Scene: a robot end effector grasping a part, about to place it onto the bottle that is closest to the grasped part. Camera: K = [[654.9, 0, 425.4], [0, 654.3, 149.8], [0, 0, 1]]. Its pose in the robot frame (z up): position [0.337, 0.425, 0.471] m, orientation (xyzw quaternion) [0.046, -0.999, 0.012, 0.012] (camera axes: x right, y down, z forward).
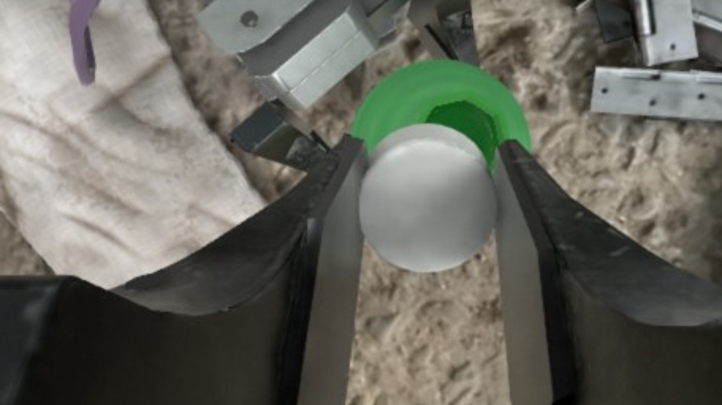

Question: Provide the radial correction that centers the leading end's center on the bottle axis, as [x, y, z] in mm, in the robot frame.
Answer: [-7.8, -11.7, 0.0]
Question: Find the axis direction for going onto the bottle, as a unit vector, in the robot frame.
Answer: [0.00, 0.00, -1.00]
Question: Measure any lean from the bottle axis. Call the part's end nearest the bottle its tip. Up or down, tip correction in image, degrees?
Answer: Down 17°
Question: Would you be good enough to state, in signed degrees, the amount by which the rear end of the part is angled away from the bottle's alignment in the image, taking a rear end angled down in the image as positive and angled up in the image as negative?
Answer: +17°
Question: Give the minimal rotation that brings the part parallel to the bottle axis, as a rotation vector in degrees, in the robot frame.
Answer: [17, 1, 0]
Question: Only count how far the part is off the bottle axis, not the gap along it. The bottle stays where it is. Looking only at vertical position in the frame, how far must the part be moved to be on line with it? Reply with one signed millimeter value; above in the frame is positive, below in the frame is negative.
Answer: +11 mm
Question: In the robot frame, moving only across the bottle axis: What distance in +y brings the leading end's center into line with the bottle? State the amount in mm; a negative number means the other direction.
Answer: -12
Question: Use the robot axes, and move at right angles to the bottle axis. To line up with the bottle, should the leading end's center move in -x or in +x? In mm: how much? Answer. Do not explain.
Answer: 8 mm -x
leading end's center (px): (426, 185)
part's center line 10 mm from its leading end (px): (427, 200)
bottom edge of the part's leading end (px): (426, 245)
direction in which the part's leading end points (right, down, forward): [-0.01, -0.27, 0.96]
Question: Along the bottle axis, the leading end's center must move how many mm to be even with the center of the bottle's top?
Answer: Can't tell exactly when looking along the axis: about 0 to 11 mm. A look from the side would help.
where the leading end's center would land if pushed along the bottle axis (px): (425, 184)
